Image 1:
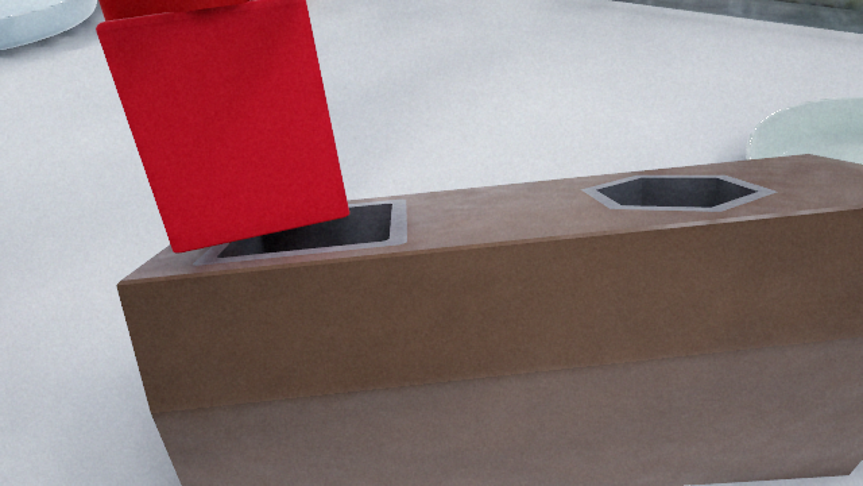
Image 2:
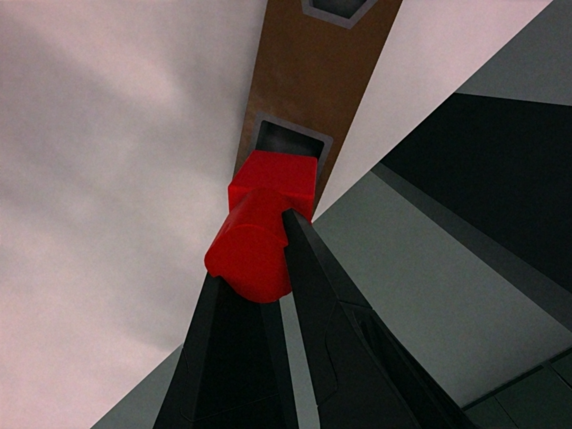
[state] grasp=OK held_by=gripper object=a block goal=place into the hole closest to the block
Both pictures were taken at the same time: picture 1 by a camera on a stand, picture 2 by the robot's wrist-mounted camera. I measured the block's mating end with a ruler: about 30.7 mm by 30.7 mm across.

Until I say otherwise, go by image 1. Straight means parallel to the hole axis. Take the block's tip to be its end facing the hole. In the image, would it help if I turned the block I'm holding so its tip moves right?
No
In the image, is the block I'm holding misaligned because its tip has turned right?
Yes
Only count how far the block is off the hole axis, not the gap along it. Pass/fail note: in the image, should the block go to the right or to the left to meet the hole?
To the right
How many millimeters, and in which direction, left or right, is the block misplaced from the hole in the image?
9.2 mm, left
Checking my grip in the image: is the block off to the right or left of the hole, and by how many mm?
Left, 9.2 mm
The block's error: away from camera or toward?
Toward the camera.
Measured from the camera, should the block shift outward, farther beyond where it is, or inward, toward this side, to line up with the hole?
Outward
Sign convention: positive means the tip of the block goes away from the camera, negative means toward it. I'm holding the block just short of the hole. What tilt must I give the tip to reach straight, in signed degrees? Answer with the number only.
-6
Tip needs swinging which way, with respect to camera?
Toward the camera.
